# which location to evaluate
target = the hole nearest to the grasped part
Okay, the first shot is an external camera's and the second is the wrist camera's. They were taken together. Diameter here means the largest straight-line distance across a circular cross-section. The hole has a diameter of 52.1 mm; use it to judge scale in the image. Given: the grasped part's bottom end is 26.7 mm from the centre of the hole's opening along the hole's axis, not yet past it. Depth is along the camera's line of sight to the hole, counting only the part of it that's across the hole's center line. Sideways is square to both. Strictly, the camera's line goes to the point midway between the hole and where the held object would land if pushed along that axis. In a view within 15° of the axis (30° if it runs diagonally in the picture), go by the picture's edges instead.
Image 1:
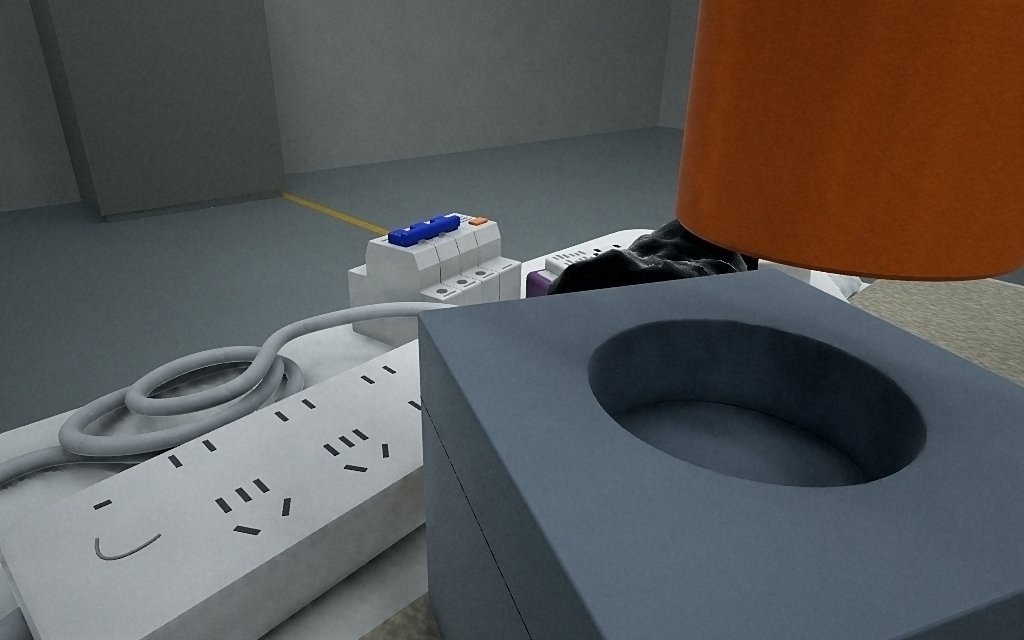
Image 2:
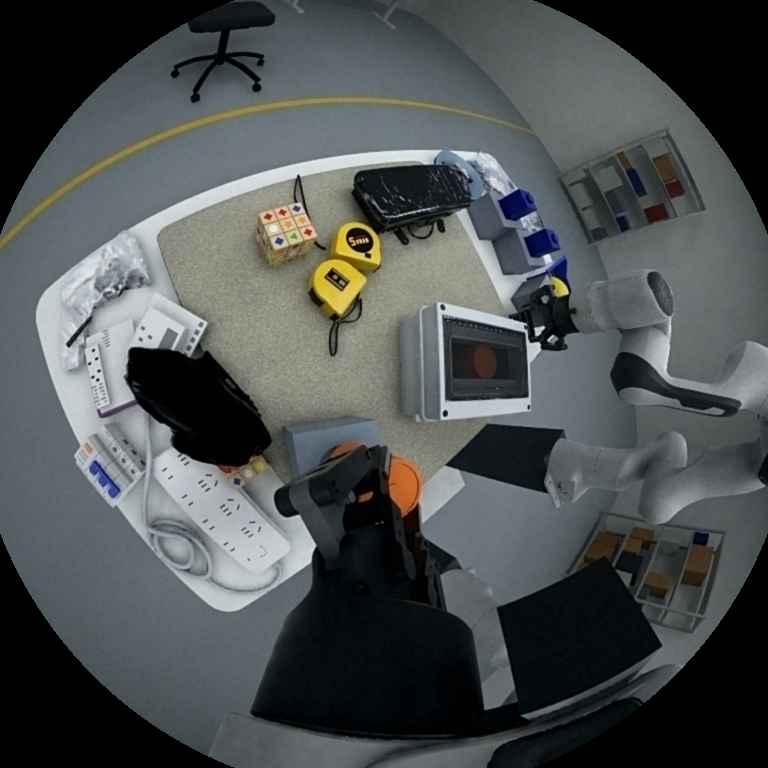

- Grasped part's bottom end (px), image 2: (352, 466)
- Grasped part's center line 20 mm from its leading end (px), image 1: (867, 89)

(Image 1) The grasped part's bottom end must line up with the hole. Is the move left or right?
Left

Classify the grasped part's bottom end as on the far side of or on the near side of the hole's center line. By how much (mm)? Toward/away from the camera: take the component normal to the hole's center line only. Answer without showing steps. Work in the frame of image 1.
5.9 mm to the far side

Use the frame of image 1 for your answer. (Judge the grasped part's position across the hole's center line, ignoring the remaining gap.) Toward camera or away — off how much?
5.9 mm away from the camera.
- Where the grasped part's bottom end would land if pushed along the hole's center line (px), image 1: (798, 379)
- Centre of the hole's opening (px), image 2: (343, 469)
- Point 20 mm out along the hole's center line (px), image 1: (768, 271)
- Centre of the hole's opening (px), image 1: (745, 383)
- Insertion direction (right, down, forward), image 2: [-0.46, 0.04, 0.89]
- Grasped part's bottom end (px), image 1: (835, 228)

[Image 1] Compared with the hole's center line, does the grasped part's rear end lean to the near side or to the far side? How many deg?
0.8° to the far side

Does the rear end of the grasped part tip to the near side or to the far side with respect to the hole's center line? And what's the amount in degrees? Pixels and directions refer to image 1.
0.8° to the far side
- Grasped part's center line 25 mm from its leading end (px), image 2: (362, 472)
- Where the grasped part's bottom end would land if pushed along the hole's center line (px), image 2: (343, 460)

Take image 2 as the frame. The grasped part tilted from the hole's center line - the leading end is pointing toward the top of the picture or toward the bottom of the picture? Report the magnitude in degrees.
0.1° up

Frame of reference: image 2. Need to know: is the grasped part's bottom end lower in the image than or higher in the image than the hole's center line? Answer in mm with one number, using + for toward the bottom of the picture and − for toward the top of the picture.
-9.9

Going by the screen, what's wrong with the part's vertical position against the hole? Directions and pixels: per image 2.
It's high
